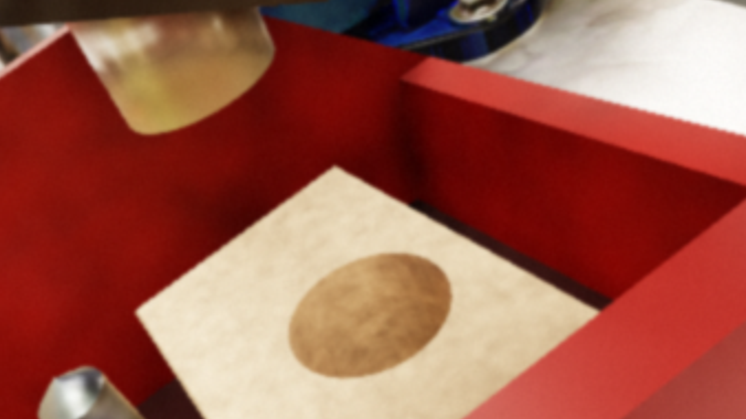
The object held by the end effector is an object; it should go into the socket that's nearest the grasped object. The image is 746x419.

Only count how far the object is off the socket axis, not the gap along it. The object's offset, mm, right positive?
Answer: -4.1 mm
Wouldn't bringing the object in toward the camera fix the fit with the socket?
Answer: Yes
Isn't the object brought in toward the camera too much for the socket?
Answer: No
